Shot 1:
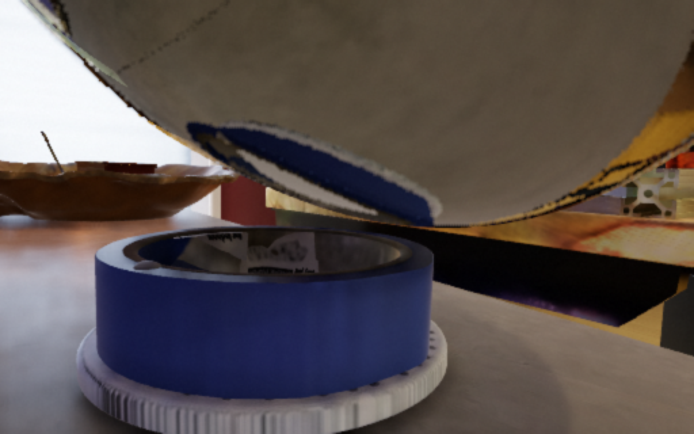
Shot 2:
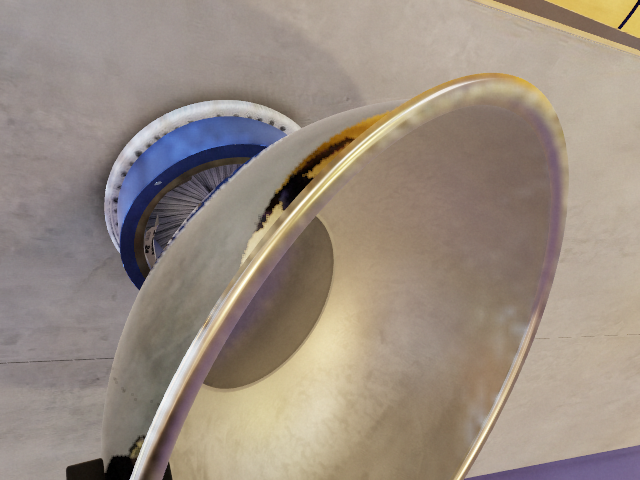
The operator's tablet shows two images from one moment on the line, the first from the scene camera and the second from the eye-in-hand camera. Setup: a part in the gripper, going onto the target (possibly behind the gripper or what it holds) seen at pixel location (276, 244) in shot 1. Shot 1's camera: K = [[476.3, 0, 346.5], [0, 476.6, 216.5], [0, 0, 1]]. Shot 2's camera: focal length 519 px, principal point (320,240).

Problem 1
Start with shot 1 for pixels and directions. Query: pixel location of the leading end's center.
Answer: (268,142)
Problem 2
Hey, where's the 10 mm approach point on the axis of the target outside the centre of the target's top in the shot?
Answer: (276,211)
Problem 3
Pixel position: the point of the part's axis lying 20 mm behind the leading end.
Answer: (299,74)
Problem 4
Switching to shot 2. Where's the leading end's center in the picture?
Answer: (264,299)
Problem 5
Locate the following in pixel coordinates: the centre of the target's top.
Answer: (237,241)
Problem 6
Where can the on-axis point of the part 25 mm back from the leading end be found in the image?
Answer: (307,327)
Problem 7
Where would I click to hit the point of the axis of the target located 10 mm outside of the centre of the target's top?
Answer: (242,256)
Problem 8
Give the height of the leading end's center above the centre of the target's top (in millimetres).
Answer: 30
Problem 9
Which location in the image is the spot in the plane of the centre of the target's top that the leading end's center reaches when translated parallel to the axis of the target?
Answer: (247,253)
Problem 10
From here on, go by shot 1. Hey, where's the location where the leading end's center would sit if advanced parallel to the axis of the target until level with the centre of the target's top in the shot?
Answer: (266,249)
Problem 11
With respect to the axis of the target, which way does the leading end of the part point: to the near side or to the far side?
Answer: far side
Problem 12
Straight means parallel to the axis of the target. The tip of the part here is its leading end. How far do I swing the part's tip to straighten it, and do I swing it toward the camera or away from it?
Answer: 15°, toward the camera
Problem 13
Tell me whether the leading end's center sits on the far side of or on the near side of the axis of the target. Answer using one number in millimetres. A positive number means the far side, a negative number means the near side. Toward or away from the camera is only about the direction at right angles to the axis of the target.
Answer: -8
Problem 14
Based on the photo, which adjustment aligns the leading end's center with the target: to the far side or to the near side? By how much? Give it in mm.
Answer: 8 mm to the far side
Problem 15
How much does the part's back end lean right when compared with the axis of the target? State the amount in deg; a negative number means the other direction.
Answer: +23
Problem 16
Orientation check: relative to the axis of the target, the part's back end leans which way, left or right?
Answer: right
